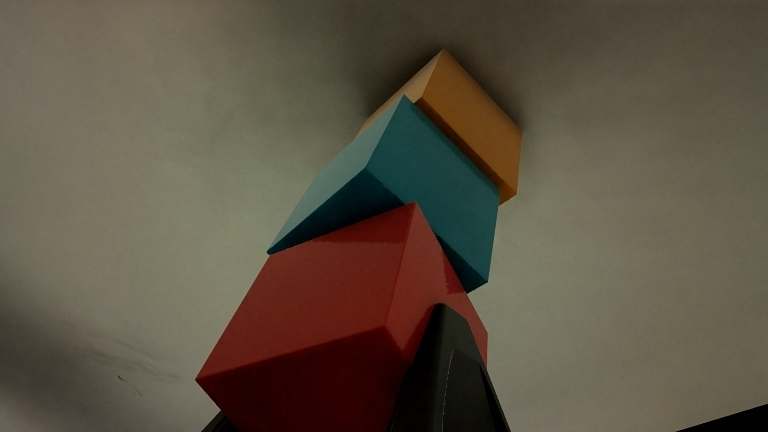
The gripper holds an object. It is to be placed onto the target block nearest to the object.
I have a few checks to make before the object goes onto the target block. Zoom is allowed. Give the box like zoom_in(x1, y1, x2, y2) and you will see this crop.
zoom_in(180, 52, 560, 432)
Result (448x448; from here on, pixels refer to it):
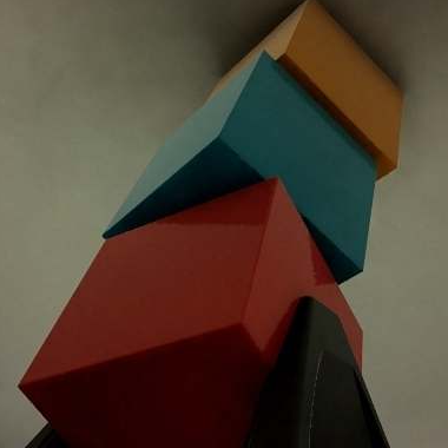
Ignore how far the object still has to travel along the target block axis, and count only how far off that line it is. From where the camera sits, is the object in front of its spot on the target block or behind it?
behind
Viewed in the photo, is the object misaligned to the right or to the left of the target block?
Right
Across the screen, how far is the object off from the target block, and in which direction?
3.9 mm to the right
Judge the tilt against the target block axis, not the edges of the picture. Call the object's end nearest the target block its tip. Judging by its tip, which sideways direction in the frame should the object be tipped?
Right
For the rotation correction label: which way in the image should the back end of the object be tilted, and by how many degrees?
Left, 2°
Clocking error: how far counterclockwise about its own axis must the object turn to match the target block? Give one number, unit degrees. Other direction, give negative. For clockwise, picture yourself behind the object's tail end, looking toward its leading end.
18
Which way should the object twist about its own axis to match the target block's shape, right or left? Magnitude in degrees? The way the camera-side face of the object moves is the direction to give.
Left, 18°
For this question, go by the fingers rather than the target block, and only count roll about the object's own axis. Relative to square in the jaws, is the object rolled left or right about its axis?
Right
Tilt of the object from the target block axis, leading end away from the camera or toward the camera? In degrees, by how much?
Away, 6°
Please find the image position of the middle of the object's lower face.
(234, 285)
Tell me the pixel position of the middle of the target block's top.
(226, 253)
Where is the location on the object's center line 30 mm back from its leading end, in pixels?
(202, 398)
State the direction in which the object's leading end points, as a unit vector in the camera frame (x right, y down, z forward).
[0.17, -0.51, 0.84]
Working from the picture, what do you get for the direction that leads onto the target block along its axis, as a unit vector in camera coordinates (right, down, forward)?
[0.24, -0.57, 0.79]
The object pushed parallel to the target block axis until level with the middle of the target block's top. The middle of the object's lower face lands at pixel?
(239, 272)
